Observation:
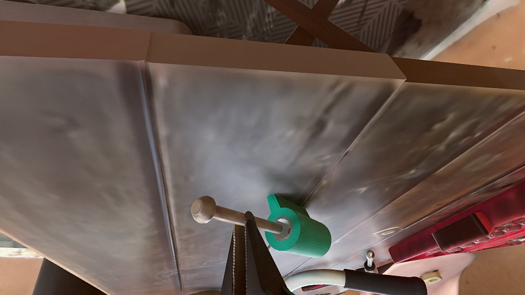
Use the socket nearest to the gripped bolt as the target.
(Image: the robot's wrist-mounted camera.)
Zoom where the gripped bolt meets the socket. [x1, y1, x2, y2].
[230, 170, 330, 270]
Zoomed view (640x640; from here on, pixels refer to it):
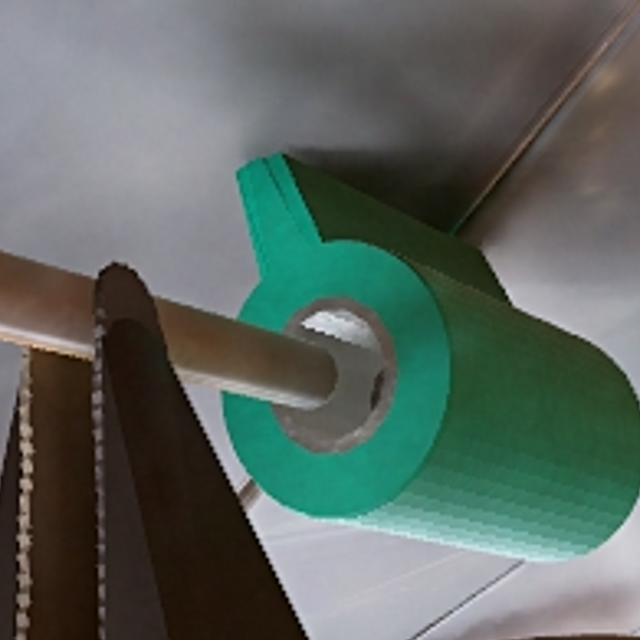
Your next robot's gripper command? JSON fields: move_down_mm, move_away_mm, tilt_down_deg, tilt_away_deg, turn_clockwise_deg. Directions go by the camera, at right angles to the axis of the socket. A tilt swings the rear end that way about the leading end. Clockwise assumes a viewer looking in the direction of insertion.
{"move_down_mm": -0.6, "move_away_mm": 0.0, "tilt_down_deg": -1, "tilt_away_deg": 1, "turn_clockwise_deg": 0}
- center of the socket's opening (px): [330, 373]
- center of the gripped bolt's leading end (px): [313, 376]
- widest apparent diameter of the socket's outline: 129 px
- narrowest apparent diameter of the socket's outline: 105 px
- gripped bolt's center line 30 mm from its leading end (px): [72, 313]
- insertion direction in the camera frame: [0.57, 0.40, 0.72]
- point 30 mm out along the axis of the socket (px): [95, 297]
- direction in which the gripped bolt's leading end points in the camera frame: [0.56, 0.37, 0.74]
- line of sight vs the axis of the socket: 32°
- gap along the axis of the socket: 2.3 mm
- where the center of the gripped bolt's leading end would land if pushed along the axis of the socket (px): [328, 381]
